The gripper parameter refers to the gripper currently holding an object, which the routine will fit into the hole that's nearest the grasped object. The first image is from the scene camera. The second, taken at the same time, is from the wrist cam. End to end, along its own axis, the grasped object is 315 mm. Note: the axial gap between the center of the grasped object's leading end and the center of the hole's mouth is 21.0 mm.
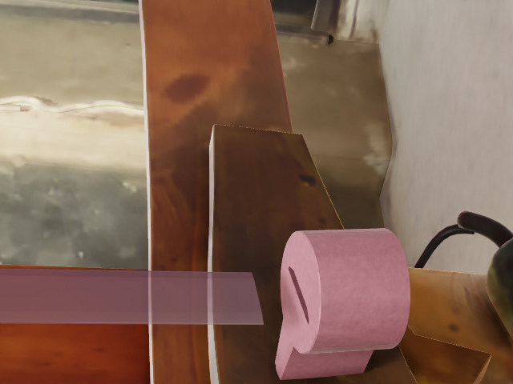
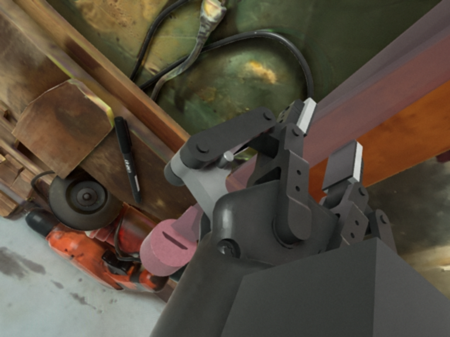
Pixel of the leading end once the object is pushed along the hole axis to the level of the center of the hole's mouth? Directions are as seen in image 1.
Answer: [298, 295]

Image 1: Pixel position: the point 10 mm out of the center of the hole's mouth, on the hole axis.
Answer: [279, 293]

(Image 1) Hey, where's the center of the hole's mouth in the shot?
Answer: [299, 292]

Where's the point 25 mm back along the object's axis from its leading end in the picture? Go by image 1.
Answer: [207, 296]

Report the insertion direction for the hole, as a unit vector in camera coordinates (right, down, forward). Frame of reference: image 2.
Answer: [-0.49, 0.52, 0.70]

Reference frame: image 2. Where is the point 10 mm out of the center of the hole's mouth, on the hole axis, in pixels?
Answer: [177, 238]

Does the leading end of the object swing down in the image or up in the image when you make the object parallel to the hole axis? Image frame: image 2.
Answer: down

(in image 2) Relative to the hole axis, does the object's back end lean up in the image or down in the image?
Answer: down

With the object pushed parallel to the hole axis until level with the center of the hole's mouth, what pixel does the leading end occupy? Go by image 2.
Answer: [175, 240]

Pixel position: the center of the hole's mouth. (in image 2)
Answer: [174, 241]

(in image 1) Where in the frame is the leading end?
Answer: [257, 297]

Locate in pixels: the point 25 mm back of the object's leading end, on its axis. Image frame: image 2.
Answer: [191, 227]

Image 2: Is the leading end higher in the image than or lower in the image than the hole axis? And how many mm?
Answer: 1.8 mm higher

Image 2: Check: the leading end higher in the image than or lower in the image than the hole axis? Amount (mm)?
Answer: 1.8 mm higher

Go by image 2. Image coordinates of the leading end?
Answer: [181, 234]

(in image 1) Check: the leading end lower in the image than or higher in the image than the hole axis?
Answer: lower

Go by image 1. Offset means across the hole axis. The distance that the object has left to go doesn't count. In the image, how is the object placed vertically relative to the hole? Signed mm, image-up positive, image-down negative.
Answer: -1.4 mm
